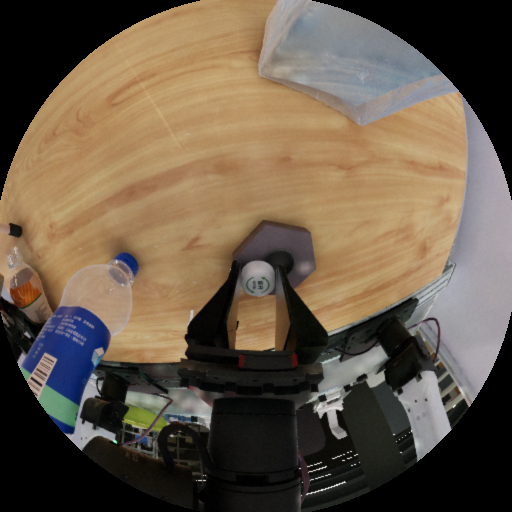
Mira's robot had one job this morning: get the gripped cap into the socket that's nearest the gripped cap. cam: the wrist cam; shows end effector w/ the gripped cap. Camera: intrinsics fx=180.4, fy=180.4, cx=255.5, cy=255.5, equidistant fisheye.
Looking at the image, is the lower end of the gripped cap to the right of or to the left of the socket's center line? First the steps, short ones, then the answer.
Leading end at (258, 274), socket at (278, 265)
Gap along the axis ≈ 4.0 mm
Pushed straight in, it lands at (257, 271)
Its miss has a component of 21.7 px left
Scale that way ≈ 1.07 px/mm
Offset = 21.7 / 1.07 = 20.3 mm
=> Left
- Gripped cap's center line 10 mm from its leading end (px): (257, 281)
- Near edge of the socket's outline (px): (273, 251)
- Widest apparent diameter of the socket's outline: 33 px
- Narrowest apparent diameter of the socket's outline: 27 px
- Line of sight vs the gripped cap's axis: 38°
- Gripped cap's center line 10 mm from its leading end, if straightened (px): (259, 280)
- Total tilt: 10°
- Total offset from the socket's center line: 20.4 mm
